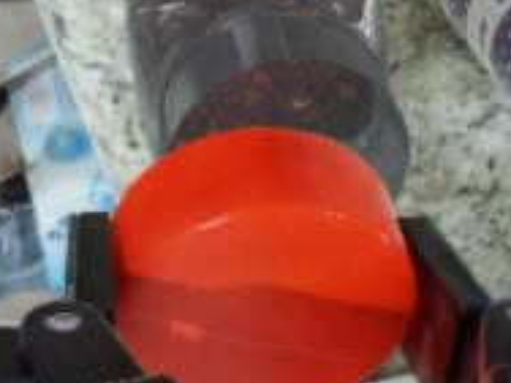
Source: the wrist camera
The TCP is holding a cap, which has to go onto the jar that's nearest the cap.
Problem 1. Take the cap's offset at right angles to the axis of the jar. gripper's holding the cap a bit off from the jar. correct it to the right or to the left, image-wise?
to the right

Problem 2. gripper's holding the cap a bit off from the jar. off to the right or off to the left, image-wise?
to the left

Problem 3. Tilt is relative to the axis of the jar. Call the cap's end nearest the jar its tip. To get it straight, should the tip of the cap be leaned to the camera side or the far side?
Lean it 3.5° to the far side.

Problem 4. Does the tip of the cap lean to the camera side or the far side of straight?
It leans to the camera side, by 3.5°.

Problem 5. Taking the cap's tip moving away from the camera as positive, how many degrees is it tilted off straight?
-3.5°

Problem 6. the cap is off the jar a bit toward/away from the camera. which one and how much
away, 5 mm
